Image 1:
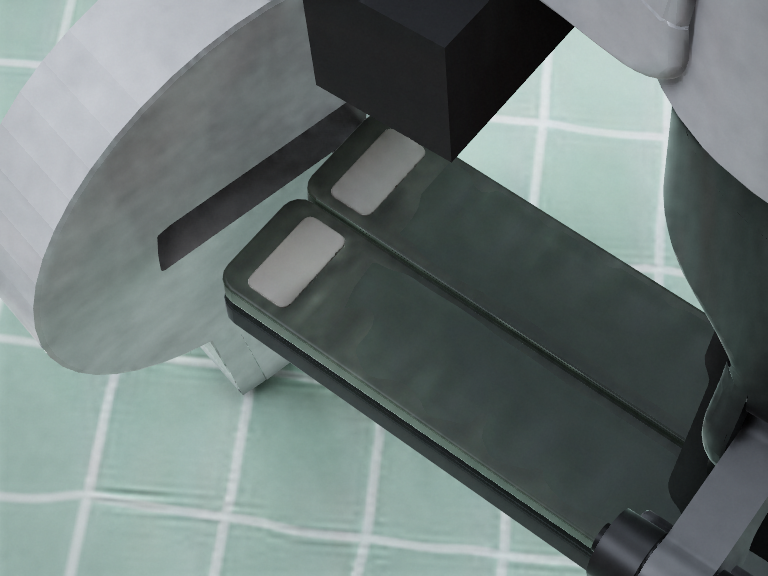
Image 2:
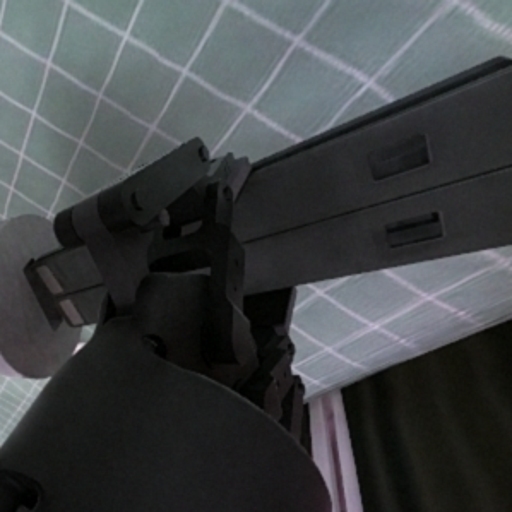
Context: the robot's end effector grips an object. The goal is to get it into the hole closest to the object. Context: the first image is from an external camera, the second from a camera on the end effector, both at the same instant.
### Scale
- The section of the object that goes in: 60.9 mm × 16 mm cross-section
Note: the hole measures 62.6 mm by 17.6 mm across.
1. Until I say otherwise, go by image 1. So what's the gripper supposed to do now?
Tilt the object's rear end 12.1° left, pivoting on its leading end. Shift the object 1.4 mm left and 0.9 mm towards the camera. Then slide it straight in.
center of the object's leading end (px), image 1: (298, 206)
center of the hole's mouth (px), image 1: (264, 179)
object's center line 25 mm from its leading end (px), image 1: (383, 262)
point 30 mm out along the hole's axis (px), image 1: (346, 266)
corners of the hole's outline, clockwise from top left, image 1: (154, 236), (367, 87), (366, 128), (161, 272)
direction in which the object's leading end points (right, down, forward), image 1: [-0.79, -0.53, 0.30]
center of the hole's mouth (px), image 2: (44, 296)
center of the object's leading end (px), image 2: (54, 293)
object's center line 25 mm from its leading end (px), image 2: (78, 286)
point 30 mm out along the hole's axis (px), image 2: (76, 293)
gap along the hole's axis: 10.5 mm
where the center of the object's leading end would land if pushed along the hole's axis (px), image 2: (43, 294)
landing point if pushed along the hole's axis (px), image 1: (270, 176)
